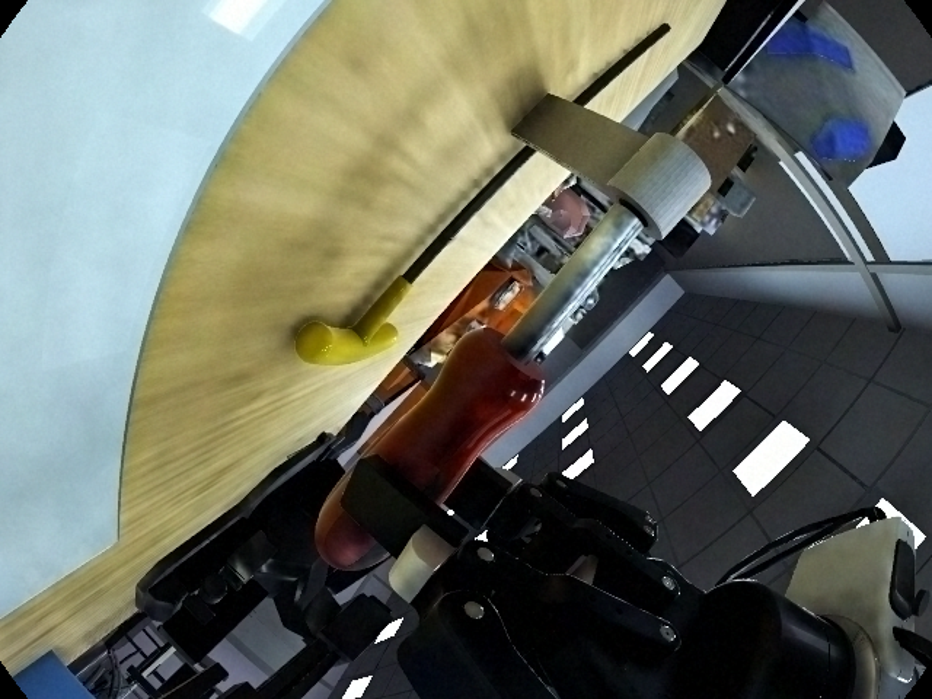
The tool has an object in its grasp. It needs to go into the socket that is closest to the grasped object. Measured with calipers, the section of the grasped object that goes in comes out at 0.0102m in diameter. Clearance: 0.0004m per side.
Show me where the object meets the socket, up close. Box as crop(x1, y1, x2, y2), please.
crop(510, 160, 680, 330)
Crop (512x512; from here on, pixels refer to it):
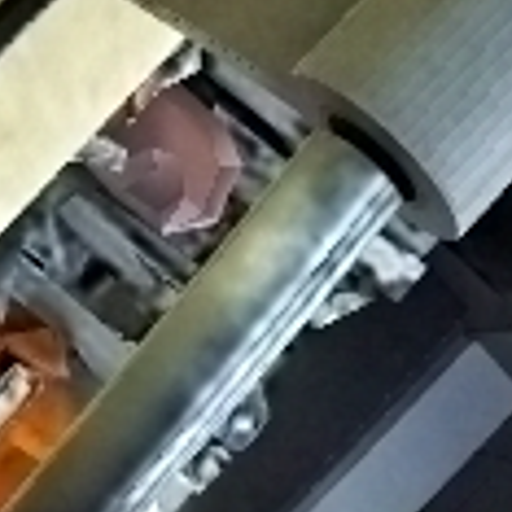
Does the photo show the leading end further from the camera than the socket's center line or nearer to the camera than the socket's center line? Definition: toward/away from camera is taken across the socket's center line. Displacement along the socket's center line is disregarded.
Nearer
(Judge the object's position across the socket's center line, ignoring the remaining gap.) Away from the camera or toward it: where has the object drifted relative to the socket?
Toward it
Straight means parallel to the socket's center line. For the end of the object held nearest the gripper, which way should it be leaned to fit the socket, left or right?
left
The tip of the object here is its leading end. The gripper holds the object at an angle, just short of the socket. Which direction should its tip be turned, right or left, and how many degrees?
Right, 4 degrees
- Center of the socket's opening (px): (372, 158)
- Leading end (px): (359, 165)
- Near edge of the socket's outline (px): (382, 147)
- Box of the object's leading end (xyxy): [314, 127, 403, 203]
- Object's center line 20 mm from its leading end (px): (222, 331)
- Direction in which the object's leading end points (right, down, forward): [0.61, -0.74, -0.30]
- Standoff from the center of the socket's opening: 2.1 mm
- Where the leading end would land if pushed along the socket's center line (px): (373, 149)
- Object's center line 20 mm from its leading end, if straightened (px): (211, 321)
